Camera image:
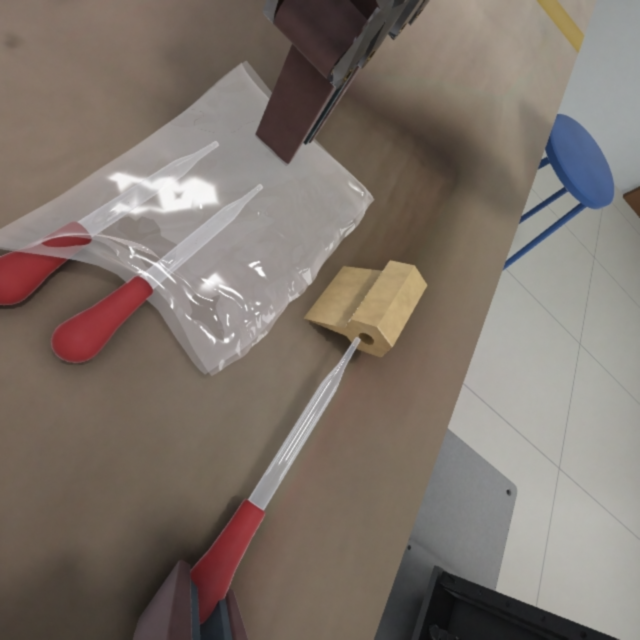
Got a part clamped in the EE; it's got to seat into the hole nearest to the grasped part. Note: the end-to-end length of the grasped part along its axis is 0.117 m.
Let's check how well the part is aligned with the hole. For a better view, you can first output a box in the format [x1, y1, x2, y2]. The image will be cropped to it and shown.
[310, 320, 410, 420]
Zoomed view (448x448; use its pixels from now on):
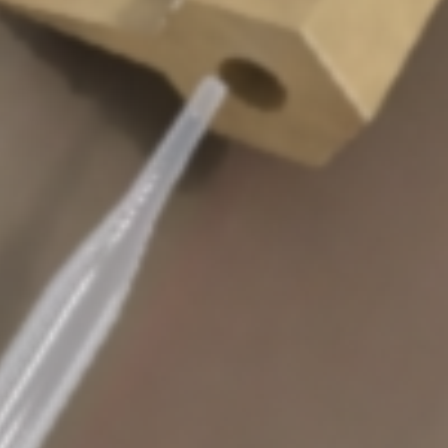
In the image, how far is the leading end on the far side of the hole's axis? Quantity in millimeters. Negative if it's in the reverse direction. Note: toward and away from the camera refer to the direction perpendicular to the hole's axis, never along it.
2.2
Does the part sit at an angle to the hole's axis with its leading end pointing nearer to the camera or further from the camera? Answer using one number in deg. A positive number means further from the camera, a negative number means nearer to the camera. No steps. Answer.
-7
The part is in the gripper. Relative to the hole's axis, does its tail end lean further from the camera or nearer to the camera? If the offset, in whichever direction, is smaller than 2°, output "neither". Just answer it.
Further
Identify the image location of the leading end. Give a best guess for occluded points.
(215, 85)
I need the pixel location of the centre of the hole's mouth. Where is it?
(252, 84)
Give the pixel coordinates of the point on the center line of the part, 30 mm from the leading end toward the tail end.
(61, 334)
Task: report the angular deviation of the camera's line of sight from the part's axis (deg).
66°
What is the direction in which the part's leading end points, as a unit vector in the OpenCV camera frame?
[0.52, -0.75, 0.40]
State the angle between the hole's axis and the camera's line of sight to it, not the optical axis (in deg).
58°
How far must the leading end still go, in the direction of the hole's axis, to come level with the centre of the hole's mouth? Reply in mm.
1.0 mm
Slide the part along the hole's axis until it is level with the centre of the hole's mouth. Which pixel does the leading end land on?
(219, 78)
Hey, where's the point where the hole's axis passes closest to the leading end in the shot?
(247, 91)
